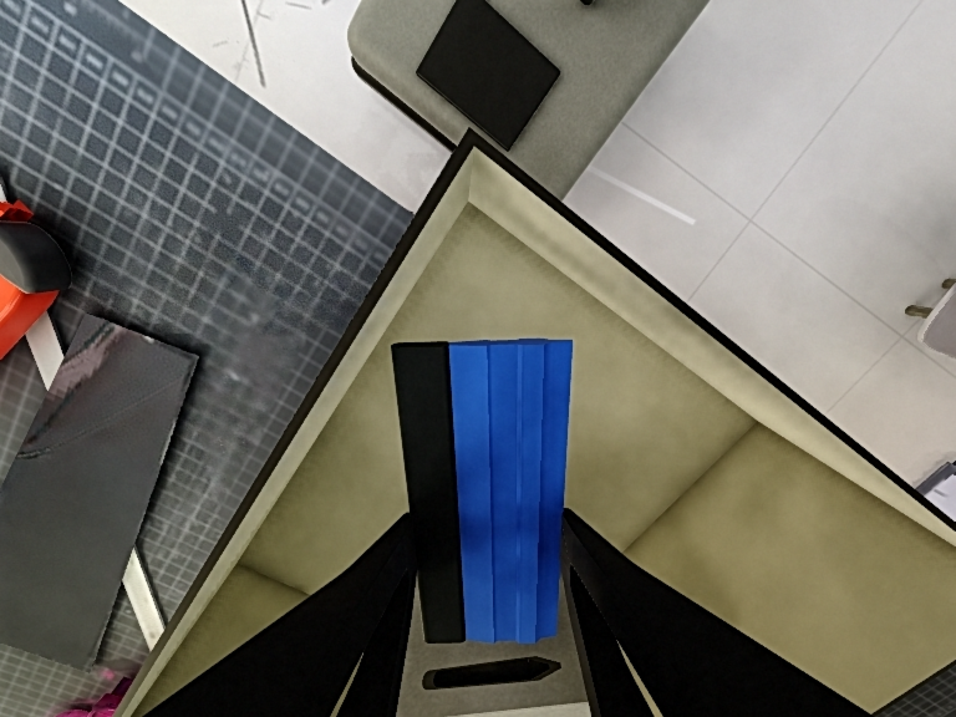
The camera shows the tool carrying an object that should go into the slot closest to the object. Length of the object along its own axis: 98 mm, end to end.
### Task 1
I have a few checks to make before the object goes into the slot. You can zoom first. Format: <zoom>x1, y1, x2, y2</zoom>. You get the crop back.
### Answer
<zoom>290, 157, 850, 717</zoom>
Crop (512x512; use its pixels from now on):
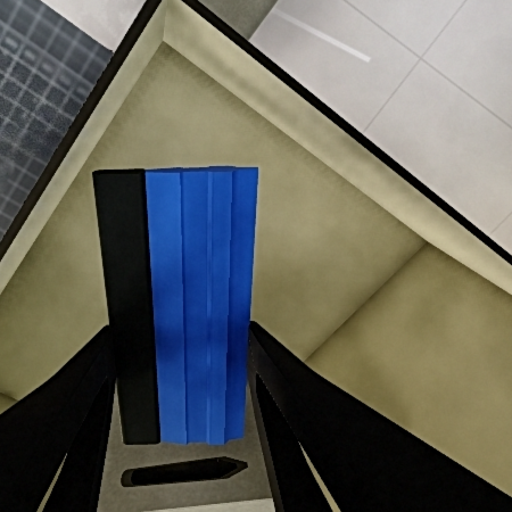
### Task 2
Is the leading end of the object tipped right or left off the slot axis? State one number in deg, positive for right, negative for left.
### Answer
-8
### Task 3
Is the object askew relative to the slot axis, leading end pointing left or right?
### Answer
left
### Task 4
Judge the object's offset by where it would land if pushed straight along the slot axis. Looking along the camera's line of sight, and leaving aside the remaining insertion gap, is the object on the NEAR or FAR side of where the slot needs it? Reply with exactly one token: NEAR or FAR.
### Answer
NEAR
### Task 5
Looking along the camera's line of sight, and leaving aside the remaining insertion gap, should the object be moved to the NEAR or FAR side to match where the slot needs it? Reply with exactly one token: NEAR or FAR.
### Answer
FAR
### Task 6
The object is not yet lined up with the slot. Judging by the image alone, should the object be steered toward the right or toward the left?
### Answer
Toward the left
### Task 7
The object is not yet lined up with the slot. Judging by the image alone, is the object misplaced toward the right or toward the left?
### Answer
Toward the right
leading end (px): [182, 437]
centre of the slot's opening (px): [183, 471]
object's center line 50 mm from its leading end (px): [179, 321]
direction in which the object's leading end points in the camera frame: [0.03, 0.95, 0.32]
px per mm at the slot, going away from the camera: 2.7
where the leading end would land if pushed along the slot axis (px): [195, 495]
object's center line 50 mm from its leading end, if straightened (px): [156, 324]
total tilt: 8°
